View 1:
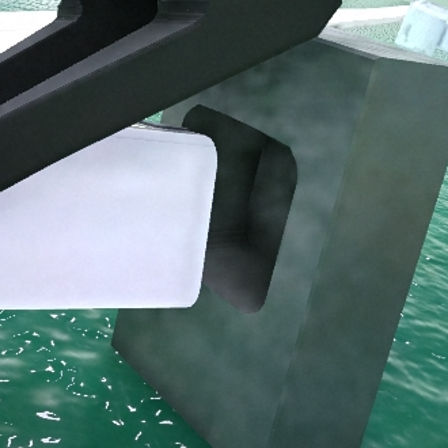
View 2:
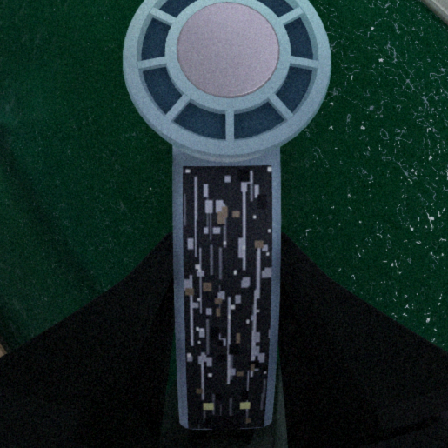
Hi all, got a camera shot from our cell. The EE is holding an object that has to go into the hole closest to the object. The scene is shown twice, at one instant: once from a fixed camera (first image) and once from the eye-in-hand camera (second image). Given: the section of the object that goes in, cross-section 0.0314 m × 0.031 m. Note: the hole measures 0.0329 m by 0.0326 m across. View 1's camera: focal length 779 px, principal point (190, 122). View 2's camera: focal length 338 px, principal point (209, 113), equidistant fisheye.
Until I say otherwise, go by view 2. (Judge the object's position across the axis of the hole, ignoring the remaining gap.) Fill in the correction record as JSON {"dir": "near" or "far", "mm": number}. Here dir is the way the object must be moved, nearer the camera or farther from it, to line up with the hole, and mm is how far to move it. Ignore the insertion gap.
{"dir": "near", "mm": 0.7}

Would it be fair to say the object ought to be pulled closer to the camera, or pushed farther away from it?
pulled

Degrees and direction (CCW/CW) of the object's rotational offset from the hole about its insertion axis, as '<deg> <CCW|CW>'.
11 CCW

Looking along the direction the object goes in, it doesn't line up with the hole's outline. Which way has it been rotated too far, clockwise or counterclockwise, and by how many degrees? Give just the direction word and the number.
counterclockwise 11

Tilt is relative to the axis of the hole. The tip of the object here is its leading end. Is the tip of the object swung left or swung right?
It's swung left.

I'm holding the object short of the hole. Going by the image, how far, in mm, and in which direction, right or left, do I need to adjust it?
6.7 mm, left

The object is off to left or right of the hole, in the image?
Right

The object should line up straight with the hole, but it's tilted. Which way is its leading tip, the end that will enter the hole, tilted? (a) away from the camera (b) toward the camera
a

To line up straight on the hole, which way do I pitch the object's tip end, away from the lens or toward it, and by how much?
Toward the lens, 4°

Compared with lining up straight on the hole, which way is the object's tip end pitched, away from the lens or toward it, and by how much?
Away from the lens, 4°
